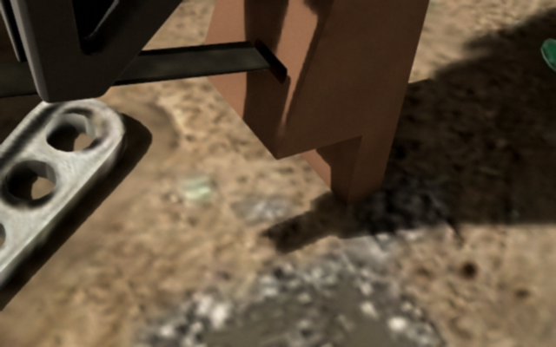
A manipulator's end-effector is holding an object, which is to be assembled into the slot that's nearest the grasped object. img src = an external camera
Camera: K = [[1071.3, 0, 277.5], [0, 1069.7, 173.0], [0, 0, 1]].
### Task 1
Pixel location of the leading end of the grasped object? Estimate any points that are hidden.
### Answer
(259, 54)
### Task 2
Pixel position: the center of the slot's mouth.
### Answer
(269, 60)
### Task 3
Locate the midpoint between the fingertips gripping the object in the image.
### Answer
(60, 80)
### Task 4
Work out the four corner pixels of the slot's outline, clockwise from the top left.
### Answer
(257, 35), (288, 70), (283, 85), (252, 51)
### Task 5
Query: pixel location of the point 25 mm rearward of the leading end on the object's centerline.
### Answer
(171, 63)
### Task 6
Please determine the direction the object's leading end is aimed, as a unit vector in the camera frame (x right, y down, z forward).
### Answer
[0.82, -0.14, 0.56]
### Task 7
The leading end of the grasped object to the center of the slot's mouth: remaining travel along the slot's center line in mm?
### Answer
6.8 mm
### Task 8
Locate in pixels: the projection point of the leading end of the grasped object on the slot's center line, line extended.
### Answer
(248, 65)
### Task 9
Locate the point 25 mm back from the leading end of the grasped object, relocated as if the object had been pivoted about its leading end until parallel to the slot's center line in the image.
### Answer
(174, 73)
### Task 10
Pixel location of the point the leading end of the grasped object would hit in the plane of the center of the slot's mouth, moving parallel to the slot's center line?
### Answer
(281, 50)
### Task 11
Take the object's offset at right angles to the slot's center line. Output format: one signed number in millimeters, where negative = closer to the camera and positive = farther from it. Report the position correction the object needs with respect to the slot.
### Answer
5.5
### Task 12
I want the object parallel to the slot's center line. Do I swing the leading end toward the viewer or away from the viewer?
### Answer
away
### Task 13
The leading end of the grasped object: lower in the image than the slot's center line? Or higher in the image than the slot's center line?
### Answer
higher
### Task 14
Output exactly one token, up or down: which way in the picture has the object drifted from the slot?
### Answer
up
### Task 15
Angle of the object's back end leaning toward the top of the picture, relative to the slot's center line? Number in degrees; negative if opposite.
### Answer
5
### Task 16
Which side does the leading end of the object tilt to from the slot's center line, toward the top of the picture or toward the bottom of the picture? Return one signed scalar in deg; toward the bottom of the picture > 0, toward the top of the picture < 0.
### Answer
5
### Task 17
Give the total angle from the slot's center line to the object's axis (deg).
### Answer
6°
